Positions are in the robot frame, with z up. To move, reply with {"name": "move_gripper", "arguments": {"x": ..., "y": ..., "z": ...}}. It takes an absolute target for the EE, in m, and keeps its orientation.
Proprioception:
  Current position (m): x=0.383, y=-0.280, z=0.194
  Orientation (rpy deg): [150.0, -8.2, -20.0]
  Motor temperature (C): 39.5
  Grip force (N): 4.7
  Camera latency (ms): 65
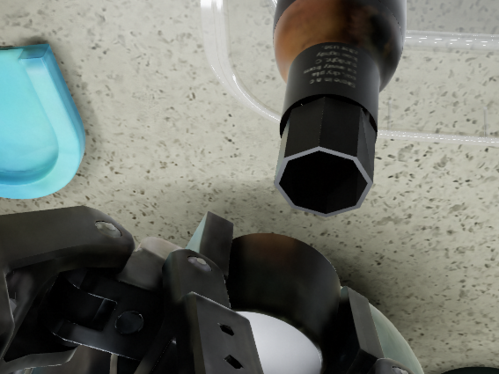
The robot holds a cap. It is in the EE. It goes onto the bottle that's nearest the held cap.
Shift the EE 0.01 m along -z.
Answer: {"name": "move_gripper", "arguments": {"x": 0.383, "y": -0.280, "z": 0.184}}
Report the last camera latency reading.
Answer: 65 ms
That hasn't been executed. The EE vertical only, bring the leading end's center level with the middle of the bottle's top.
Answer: {"name": "move_gripper", "arguments": {"x": 0.383, "y": -0.280, "z": 0.157}}
